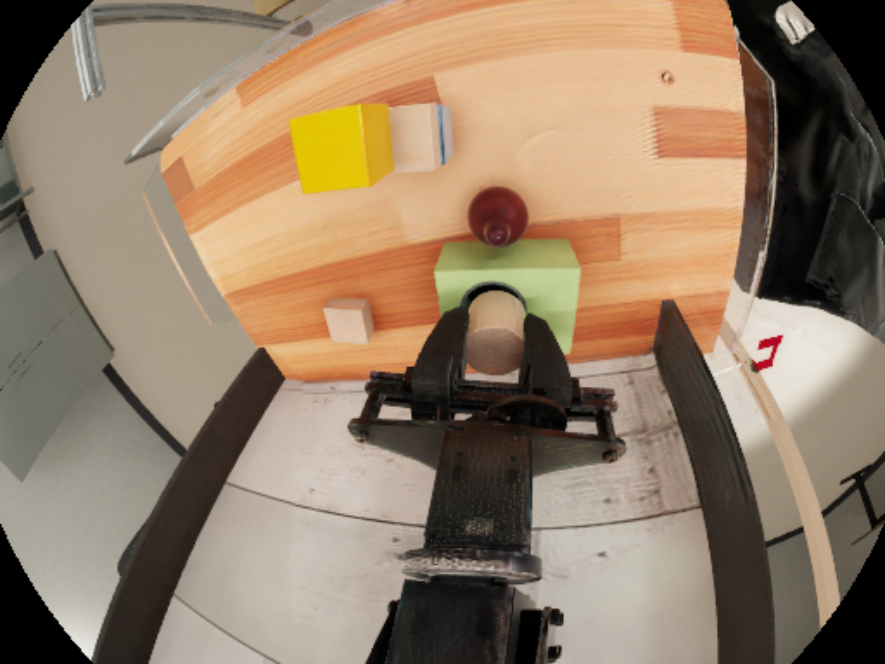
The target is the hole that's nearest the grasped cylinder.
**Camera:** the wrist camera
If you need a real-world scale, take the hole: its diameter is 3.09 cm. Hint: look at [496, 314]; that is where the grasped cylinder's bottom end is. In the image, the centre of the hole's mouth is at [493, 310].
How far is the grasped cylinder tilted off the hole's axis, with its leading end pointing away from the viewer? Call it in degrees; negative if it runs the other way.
0
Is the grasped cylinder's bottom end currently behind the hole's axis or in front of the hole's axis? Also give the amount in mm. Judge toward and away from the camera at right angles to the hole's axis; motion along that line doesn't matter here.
behind, 1.9 mm
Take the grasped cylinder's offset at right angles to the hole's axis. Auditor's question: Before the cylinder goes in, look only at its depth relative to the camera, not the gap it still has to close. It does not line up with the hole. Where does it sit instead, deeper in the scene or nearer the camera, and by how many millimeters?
Deeper in the scene, 1.9 mm
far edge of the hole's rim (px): [491, 333]
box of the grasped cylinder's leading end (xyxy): [468, 290, 525, 336]
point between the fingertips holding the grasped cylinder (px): [495, 330]
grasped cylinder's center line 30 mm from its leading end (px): [494, 353]
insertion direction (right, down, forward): [0.16, -0.62, 0.77]
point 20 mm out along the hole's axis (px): [491, 334]
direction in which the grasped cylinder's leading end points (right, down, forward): [0.16, -0.62, 0.77]
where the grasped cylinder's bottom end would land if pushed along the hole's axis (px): [496, 313]
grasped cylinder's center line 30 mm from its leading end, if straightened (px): [494, 353]
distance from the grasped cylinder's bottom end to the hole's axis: 2.7 mm
